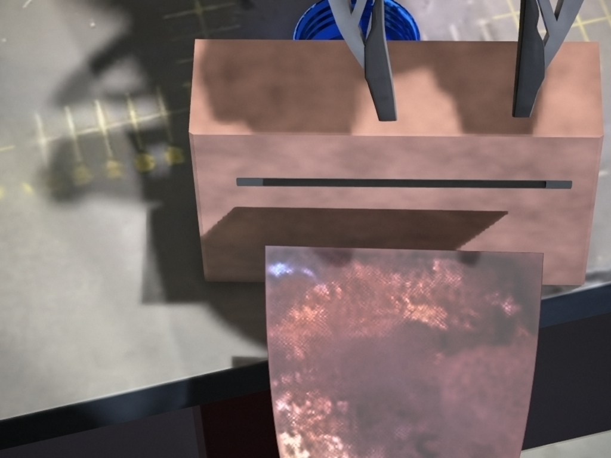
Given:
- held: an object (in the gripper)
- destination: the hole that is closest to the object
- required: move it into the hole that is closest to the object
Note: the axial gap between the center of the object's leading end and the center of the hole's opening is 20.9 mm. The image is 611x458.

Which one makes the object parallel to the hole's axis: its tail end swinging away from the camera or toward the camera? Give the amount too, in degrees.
10.8 degrees toward
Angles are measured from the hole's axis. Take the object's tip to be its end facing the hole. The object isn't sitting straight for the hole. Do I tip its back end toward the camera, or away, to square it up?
Toward
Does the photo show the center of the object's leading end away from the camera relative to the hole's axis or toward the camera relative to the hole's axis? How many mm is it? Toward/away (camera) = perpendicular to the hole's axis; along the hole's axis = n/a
3 mm away
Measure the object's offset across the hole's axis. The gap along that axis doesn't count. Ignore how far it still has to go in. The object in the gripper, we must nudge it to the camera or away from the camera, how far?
To the camera, 3 mm.
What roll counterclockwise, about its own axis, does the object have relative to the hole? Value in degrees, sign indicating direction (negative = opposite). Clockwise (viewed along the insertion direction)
-0.2
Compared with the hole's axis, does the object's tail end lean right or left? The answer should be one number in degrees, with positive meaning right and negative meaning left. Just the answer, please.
-0.8
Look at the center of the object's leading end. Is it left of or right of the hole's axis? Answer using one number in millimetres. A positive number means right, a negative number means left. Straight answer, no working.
0
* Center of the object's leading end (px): (404, 249)
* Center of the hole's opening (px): (403, 183)
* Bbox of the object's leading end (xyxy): [265, 245, 543, 252]
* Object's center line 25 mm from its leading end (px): (402, 330)
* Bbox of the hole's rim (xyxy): [261, 178, 546, 188]
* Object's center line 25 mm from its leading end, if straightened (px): (403, 322)
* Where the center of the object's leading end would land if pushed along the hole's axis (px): (404, 189)
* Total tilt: 10.8 degrees
